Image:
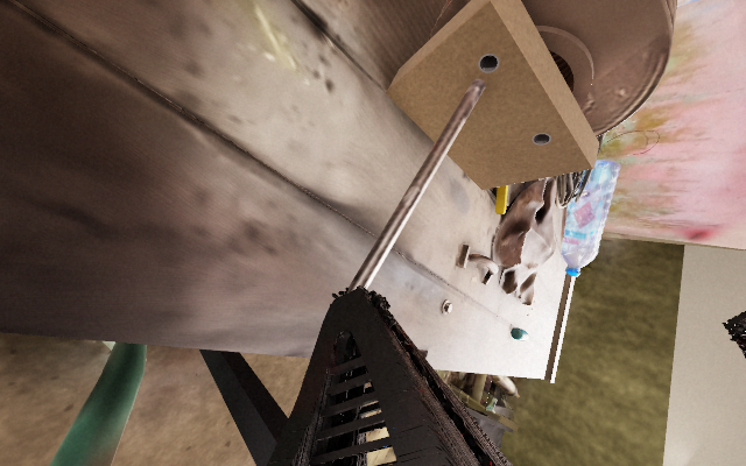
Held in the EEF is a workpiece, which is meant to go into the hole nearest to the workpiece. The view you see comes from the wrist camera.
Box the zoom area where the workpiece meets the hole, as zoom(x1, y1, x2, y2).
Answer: zoom(410, 20, 530, 140)
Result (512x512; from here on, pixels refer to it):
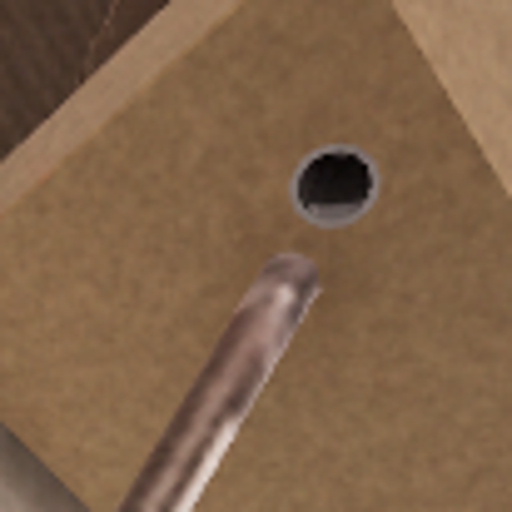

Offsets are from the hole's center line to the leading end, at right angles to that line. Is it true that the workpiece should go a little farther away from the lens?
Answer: Yes

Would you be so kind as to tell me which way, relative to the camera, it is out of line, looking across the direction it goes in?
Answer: Toward the camera

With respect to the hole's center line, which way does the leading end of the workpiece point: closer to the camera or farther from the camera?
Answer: closer

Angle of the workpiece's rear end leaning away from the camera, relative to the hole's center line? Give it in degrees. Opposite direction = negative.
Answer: 3

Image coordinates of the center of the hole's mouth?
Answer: (333, 186)

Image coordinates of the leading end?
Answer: (289, 279)

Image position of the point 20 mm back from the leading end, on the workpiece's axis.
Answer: (209, 415)

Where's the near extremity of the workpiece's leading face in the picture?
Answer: (300, 253)

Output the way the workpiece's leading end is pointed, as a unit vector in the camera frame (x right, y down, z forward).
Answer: [0.51, -0.84, 0.20]

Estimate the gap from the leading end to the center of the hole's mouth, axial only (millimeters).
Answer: 20.0

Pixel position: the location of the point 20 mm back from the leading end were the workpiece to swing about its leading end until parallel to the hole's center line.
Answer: (233, 415)
